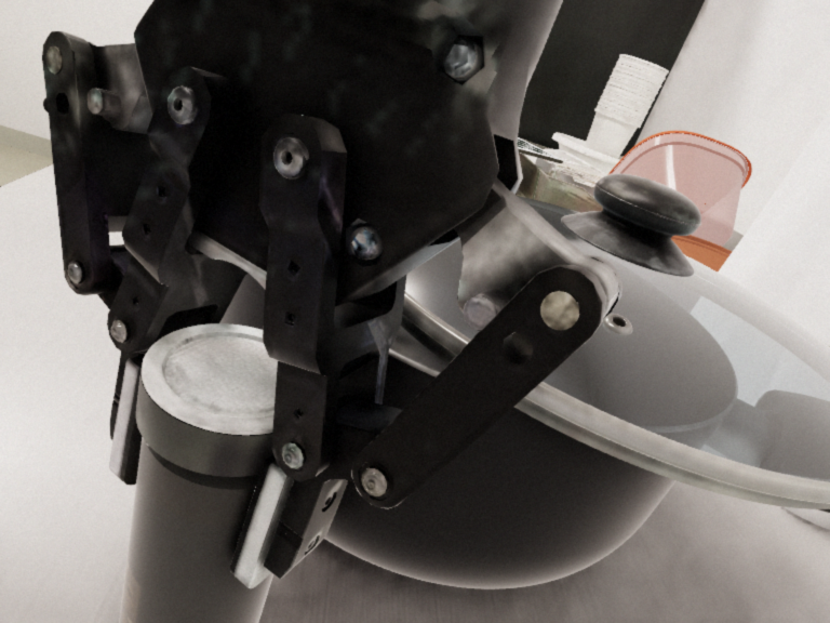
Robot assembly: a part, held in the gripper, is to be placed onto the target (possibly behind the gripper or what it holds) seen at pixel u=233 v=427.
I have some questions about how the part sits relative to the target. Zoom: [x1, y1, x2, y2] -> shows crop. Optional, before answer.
[0, 270, 350, 620]
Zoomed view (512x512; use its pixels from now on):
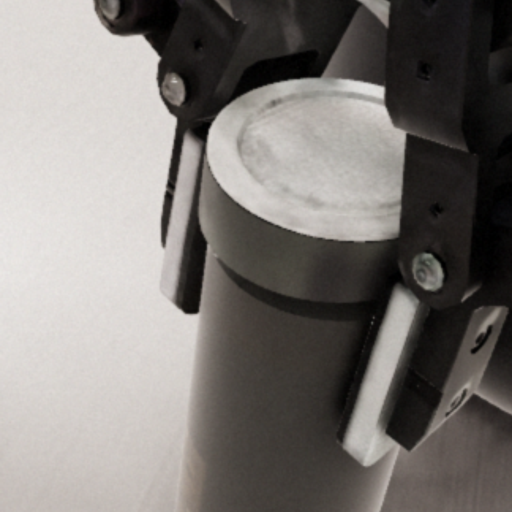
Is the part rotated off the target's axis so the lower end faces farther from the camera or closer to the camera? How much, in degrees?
0°
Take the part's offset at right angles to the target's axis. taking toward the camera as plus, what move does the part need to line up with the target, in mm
-1.1 mm
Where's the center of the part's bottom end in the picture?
(336, 209)
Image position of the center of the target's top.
(341, 229)
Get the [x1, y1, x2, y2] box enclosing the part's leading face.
[198, 135, 458, 302]
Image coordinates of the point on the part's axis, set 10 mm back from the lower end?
(346, 161)
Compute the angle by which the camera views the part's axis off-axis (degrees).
49°
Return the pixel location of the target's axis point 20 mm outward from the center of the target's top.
(363, 135)
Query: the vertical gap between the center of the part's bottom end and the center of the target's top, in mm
5.2 mm
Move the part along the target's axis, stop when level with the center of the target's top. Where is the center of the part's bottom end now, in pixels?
(331, 232)
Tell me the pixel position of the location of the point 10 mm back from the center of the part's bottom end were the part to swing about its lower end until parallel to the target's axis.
(346, 161)
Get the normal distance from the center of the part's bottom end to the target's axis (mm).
1.9 mm
